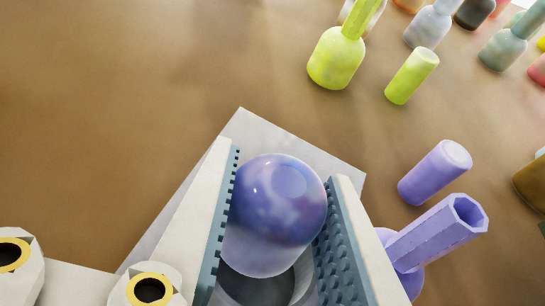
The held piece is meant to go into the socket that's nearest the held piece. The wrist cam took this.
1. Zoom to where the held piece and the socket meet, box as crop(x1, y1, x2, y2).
crop(120, 56, 370, 306)
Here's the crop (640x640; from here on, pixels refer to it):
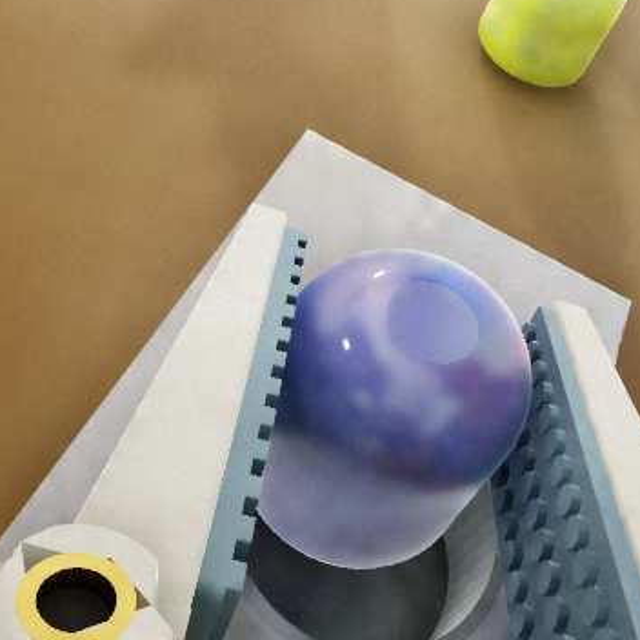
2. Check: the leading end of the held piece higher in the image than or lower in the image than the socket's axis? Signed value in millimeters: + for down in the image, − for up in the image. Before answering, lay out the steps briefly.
Leading end at (350, 458), socket at (369, 507)
Gap along the axis ≈ 2.1 mm
Pushed straight in, it lands at (345, 464)
Its miss has a component of 39.1 px up in the image
Scale that way ≈ 7.3 px/mm
Offset = 39.1 / 7.3 = 5.4 mm
Answer: -5.4
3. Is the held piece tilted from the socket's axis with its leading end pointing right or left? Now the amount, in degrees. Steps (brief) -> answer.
Leading end at (350, 458)
30 mm back along its center line: (425, 333)
If it were straight, that would be at (429, 337)
The difference has a component of 3.7 px left
At about 9.18 px/mm, that's 3.7 / 9.18 = 0.4 mm
Its rear end leans asin(0.4 / 30) = 1° that way, so its leading end points right
Answer: right, 1°
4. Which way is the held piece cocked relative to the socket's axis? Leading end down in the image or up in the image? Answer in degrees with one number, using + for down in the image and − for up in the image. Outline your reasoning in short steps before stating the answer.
Leading end at (350, 458)
30 mm back along its center line: (425, 333)
If it were straight, that would be at (429, 337)
The difference has a component of 2.6 px up in the image
At about 8.05 px/mm, that's 2.6 / 8.05 = 0.3 mm
Its rear end leans asin(0.3 / 30) = 1° that way, so its leading end points down in the image
Answer: 1
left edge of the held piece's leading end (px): (236, 442)
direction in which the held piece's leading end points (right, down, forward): [-0.30, 0.61, 0.74]
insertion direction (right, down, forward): [-0.31, 0.60, 0.74]
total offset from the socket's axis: 6.3 mm
